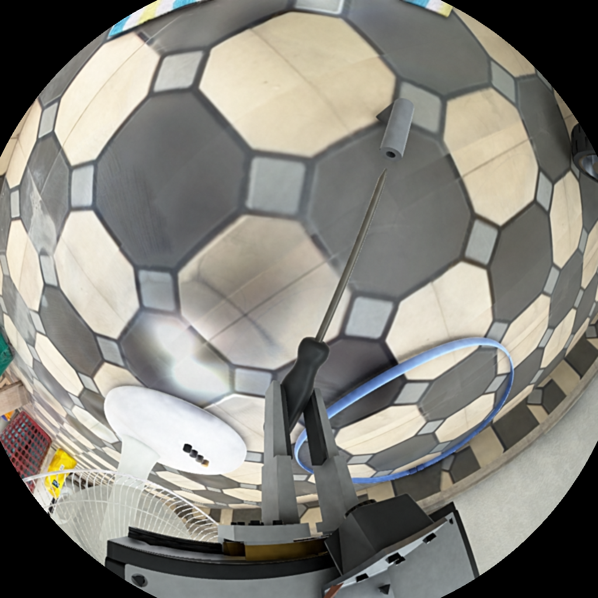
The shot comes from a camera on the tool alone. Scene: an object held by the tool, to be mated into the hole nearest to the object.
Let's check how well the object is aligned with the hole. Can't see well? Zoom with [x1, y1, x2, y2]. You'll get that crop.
[310, 120, 410, 220]
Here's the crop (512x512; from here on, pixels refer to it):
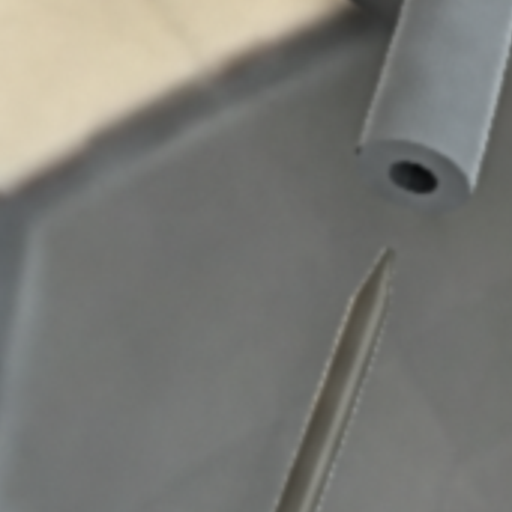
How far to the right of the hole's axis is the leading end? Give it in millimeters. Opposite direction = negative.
-0.1
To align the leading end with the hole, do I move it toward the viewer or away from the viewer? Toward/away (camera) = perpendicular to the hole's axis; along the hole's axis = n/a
toward
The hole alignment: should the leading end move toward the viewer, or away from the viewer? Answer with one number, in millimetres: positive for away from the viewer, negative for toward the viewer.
-5.2
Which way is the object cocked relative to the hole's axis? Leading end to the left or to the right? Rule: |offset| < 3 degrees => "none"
none
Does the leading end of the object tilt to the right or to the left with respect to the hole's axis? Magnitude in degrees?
right, 1 degree
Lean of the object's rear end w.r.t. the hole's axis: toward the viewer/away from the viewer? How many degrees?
away, 2 degrees
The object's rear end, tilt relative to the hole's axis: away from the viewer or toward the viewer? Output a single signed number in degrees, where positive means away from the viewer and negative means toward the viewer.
2
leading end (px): (389, 251)
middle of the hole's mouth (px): (412, 177)
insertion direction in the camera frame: [0.35, -0.93, -0.09]
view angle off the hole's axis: 53 degrees
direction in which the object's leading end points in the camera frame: [0.37, -0.92, -0.12]
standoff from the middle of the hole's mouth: 7.8 mm
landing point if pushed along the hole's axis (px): (404, 201)
